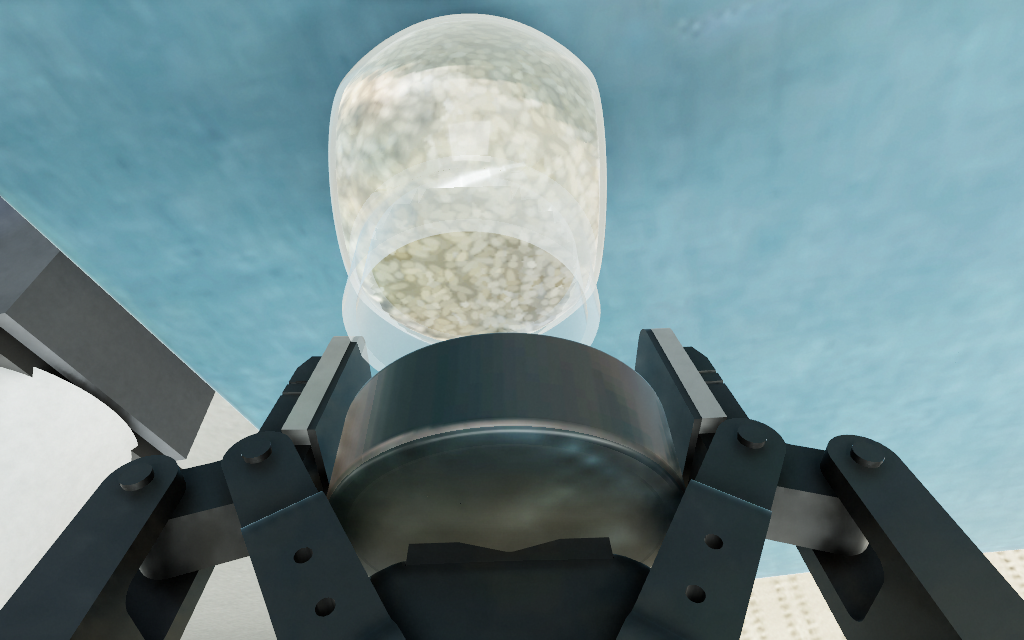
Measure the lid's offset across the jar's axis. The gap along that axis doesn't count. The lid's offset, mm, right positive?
7.3 mm
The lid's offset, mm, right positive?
7.3 mm
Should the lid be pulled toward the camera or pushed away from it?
pulled
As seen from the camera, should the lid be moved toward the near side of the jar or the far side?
near
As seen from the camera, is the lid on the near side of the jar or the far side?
far
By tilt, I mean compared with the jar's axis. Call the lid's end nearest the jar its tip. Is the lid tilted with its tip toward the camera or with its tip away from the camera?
It's tilted 4° with its tip away from the camera.
